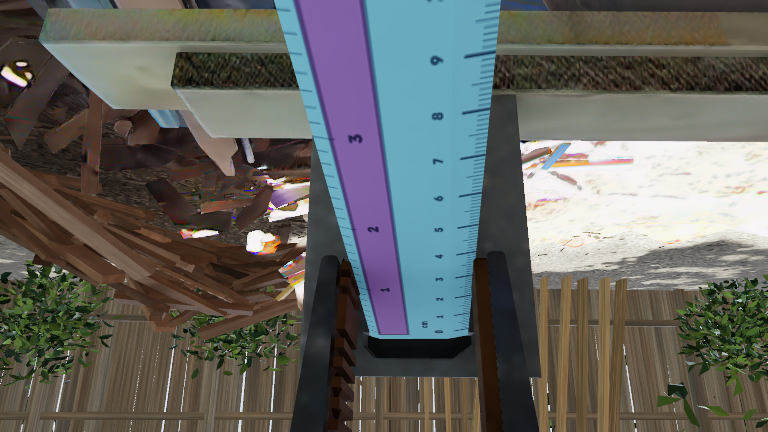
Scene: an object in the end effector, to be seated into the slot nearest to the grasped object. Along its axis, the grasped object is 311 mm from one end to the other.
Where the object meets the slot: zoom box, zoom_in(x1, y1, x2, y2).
zoom_in(290, 52, 670, 432)
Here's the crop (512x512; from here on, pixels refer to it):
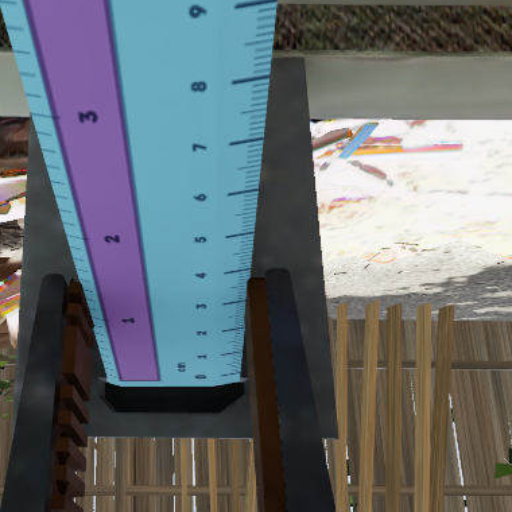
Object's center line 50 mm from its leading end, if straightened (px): (169, 360)
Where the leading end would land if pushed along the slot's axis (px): (173, 384)
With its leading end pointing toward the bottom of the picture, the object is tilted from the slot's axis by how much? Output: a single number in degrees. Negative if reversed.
20
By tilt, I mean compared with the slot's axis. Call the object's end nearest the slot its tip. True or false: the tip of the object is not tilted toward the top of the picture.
True
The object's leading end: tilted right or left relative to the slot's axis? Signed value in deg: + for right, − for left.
1
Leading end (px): (173, 382)
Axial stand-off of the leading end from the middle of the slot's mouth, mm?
Hard to tell from nearly end-on: probably 0 to 12 mm. A look from the side would settle it.
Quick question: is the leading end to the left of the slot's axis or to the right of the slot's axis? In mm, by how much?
Right, 0.1 mm
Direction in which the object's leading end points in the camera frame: [0.10, 0.61, 0.78]
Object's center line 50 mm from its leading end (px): (161, 254)
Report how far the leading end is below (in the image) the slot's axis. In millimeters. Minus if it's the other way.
-2.5
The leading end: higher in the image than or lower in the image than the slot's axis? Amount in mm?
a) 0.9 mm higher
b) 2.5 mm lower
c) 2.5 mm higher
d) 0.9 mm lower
c
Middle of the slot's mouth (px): (173, 395)
